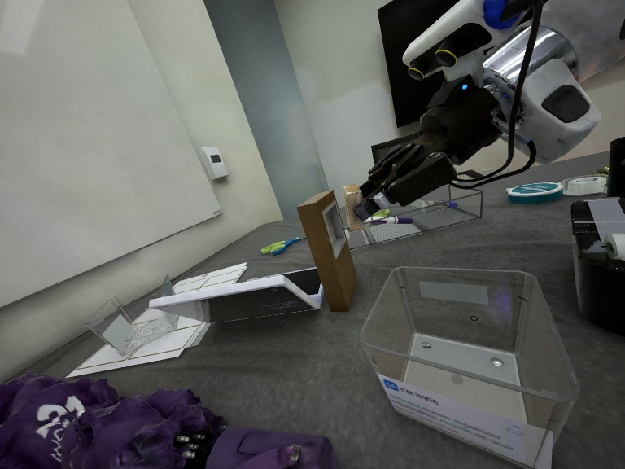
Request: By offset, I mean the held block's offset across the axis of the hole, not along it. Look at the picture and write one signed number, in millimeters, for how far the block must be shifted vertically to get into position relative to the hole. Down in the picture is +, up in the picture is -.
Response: +24.0 mm

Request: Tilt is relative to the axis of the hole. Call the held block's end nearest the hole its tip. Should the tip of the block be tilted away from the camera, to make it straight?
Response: Yes

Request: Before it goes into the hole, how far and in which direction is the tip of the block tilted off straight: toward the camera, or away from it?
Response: 20° toward the camera
